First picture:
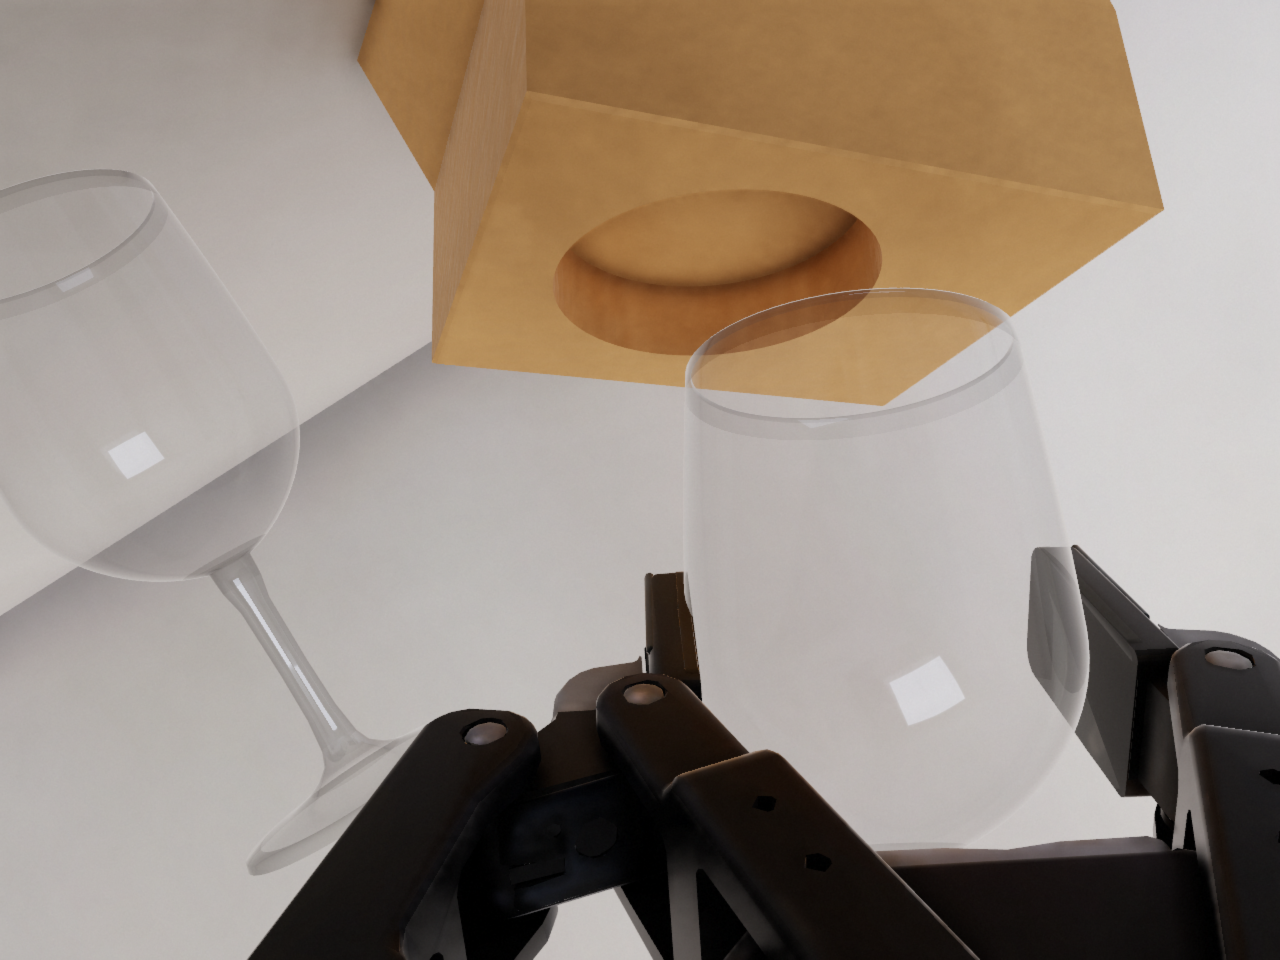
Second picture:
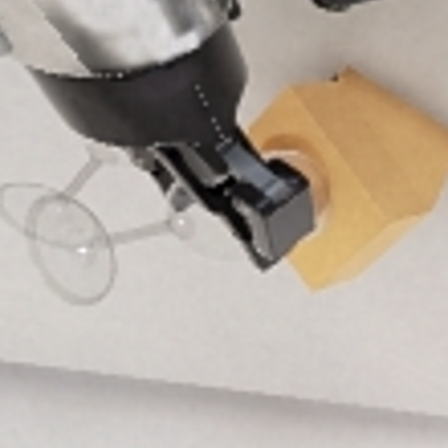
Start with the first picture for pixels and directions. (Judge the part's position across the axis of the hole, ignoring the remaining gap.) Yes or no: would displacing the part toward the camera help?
No
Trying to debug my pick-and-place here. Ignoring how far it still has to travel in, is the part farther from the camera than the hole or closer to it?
Closer
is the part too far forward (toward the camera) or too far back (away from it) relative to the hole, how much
too far forward, 1 mm
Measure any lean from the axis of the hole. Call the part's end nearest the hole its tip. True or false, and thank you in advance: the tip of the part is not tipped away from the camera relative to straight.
True
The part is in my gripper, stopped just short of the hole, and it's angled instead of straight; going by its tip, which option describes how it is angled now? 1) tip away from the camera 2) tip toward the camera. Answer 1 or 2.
2
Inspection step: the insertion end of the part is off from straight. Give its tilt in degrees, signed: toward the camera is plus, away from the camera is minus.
1.6°
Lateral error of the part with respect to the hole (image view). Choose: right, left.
Right
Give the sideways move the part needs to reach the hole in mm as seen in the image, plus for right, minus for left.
-20 mm
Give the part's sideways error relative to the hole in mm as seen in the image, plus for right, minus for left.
+20 mm
